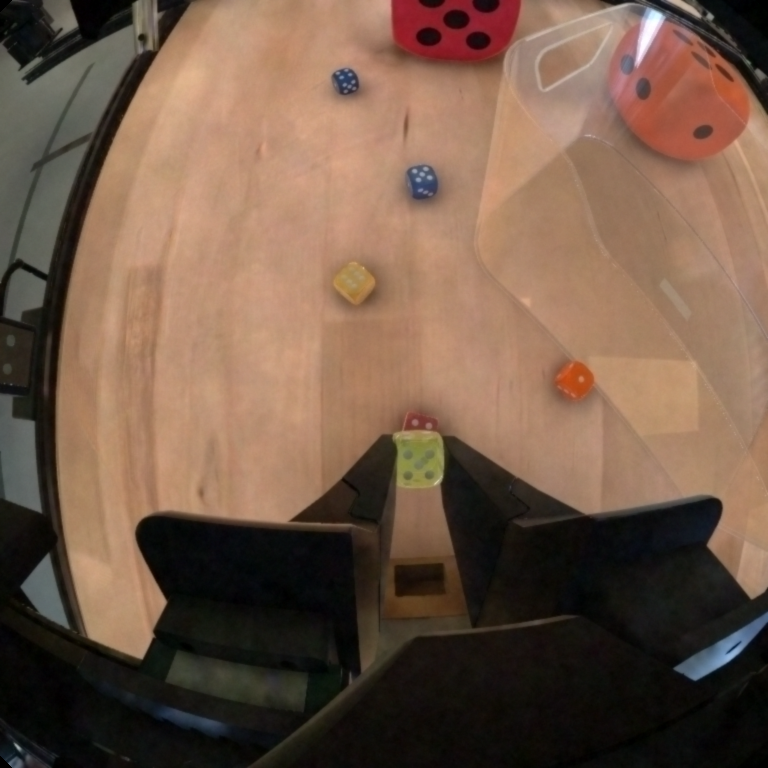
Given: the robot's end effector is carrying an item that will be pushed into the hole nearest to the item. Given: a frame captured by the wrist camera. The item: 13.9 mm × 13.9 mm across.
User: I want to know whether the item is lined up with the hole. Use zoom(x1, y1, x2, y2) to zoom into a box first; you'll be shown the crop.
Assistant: zoom(280, 400, 550, 670)
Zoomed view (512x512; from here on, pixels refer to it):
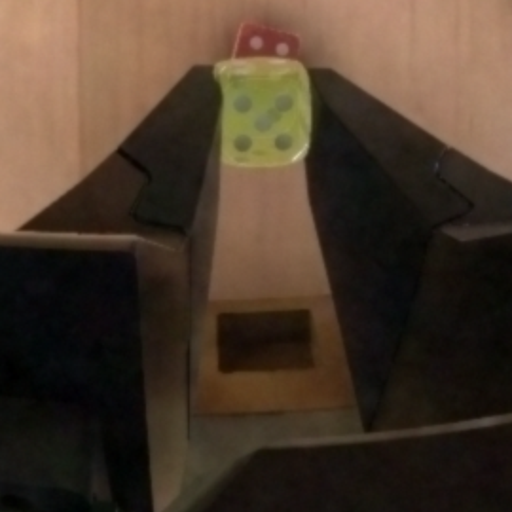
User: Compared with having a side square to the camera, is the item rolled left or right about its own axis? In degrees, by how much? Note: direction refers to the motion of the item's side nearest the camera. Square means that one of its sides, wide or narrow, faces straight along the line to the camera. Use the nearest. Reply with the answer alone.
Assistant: right, 4.7°
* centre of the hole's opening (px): x=267, y=339
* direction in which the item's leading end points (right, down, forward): [0.02, 1.00, 0.08]
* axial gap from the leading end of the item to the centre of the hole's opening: 37.9 mm
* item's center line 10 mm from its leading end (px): x=259, y=90
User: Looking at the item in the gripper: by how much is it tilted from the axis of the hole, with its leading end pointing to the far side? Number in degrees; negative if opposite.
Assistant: -3.4
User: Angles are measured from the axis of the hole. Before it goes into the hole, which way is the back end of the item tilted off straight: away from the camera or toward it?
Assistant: The back end is tilted 3.4° away from the camera.
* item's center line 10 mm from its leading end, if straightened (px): x=258, y=91
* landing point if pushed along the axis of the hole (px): x=259, y=342
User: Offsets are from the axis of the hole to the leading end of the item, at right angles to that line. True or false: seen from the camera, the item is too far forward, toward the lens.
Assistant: True
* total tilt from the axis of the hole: 3.5°
